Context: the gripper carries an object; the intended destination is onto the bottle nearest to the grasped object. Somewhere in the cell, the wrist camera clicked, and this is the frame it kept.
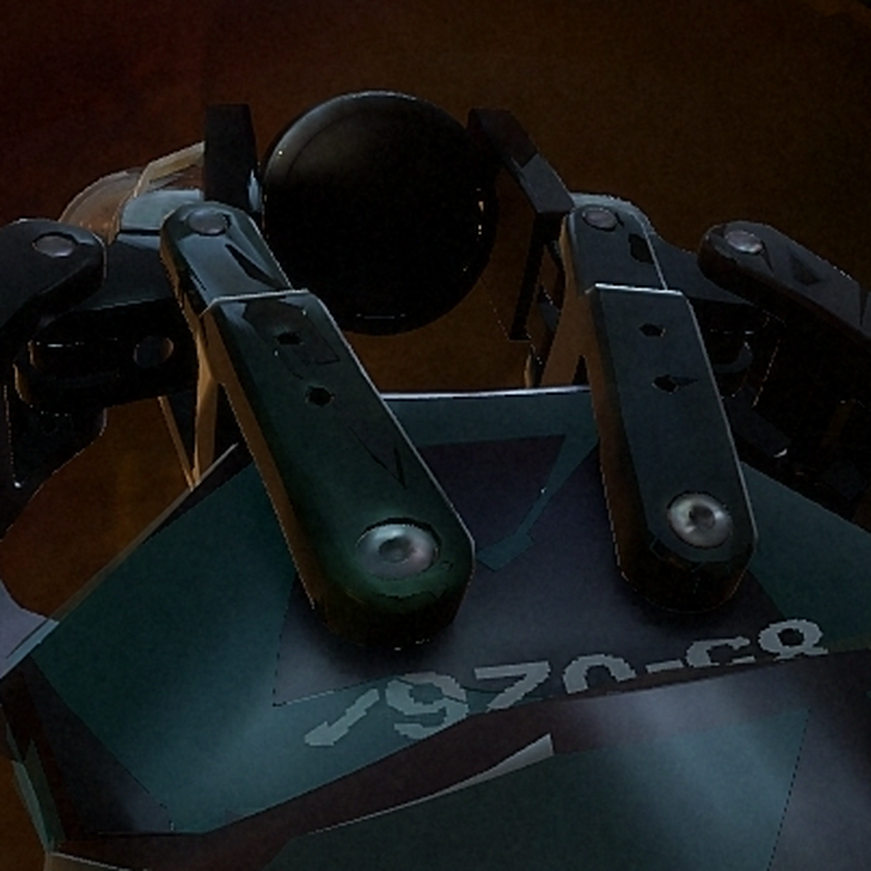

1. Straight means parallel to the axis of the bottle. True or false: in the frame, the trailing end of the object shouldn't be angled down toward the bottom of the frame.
True
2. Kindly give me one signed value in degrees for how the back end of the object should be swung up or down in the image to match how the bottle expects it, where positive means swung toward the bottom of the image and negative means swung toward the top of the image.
-15°
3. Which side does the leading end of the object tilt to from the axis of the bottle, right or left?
right
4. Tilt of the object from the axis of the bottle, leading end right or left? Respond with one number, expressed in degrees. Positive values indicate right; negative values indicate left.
7
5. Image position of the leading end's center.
x=359, y=204
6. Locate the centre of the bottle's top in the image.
x=207, y=220
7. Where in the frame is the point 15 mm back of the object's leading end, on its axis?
x=380, y=212
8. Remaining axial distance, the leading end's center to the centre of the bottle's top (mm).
Can't tell exactly from nearly end-on: probably 16 to 35 mm. A look from the side would help.
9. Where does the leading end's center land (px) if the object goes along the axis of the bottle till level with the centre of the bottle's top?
x=310, y=230
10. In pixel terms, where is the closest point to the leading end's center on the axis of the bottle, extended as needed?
x=240, y=192
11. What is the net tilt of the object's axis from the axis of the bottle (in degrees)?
16°
